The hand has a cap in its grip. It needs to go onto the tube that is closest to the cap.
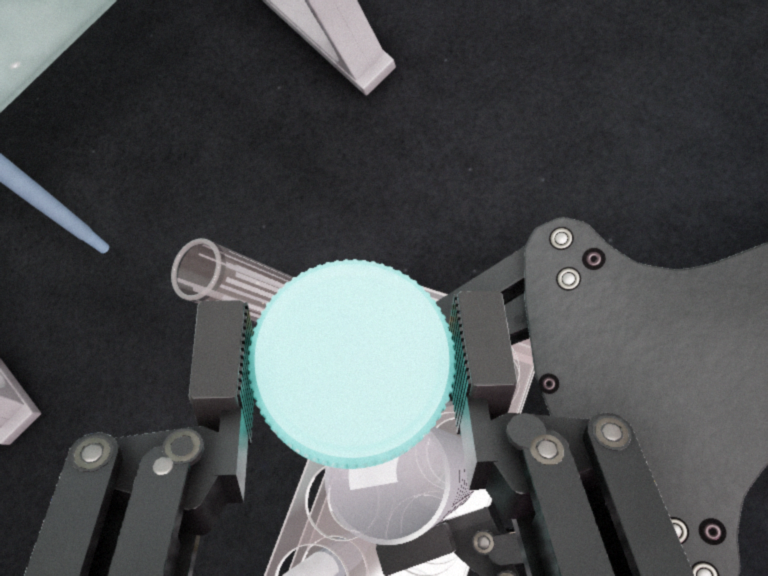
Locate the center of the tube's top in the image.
(386, 477)
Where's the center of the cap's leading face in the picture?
(352, 368)
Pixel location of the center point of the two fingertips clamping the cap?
(351, 305)
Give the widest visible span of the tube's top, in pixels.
133
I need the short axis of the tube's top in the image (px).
125
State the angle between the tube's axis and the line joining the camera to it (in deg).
11
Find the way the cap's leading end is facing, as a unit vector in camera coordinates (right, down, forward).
[-0.05, 0.23, 0.97]
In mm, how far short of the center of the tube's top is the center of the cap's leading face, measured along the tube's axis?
Hard to tell from nearly end-on: roughly 26 to 44 mm. A side view would settle it.
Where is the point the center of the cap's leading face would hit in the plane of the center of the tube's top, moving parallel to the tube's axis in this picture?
(389, 389)
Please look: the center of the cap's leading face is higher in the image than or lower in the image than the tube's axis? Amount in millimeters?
19.2 mm higher
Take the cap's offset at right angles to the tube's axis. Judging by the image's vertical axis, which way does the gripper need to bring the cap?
Down
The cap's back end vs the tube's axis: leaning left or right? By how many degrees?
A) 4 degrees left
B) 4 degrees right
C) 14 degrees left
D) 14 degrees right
D
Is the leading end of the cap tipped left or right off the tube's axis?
Left
